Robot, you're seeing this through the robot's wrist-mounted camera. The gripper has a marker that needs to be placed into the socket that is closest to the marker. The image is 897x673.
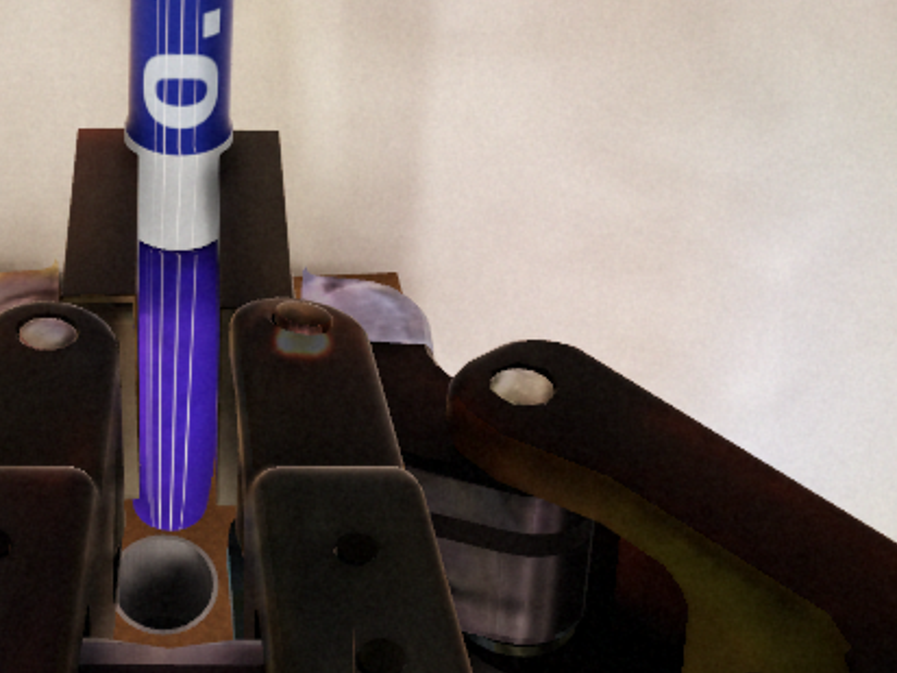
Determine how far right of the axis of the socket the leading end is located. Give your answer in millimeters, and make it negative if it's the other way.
0.8
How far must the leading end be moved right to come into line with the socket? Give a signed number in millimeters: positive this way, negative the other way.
-0.8
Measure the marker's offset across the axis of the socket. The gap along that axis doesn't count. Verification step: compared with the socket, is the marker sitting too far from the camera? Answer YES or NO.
YES
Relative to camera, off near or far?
Far
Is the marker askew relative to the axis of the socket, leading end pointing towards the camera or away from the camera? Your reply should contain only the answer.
Towards
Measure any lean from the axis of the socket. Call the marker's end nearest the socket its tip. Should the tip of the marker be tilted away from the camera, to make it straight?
Yes
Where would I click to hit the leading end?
(170, 500)
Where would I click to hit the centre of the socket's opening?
(163, 583)
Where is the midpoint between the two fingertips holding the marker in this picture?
(175, 209)
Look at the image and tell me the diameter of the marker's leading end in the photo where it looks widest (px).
77
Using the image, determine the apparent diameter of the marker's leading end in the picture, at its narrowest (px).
61
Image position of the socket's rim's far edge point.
(163, 539)
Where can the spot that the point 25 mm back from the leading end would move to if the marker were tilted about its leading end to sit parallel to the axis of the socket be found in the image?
(171, 360)
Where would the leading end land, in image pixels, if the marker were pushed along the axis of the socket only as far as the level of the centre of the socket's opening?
(169, 577)
